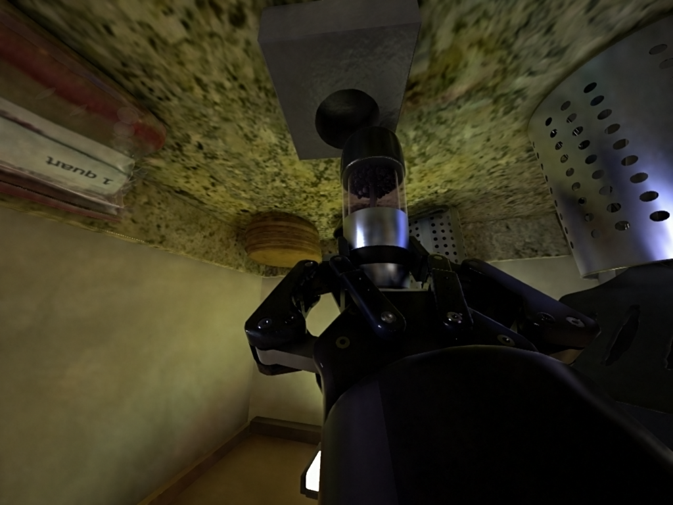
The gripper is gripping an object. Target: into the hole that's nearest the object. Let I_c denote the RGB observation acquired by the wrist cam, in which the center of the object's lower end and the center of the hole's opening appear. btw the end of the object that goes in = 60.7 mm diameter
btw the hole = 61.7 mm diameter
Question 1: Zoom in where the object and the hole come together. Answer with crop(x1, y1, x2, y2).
crop(180, 40, 470, 330)
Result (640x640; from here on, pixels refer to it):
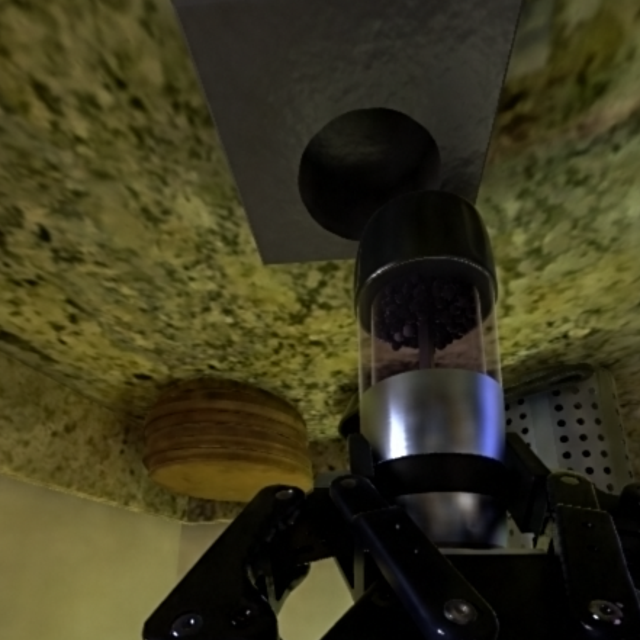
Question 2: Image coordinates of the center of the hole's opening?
(369, 184)
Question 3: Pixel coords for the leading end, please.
(420, 241)
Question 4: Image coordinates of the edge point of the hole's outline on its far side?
(375, 240)
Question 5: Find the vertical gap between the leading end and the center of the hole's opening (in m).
0.0171
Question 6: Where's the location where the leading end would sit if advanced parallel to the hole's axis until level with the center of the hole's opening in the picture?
(418, 211)
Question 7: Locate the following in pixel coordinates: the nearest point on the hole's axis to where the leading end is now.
(370, 216)
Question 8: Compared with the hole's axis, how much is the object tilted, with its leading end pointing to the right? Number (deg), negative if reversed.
1
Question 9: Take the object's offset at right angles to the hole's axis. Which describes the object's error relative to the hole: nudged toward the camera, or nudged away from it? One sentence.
It's nudged away from the camera.
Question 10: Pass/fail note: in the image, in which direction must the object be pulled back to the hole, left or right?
Left
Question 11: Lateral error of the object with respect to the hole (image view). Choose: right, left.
Right
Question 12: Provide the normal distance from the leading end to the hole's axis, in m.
0.0271
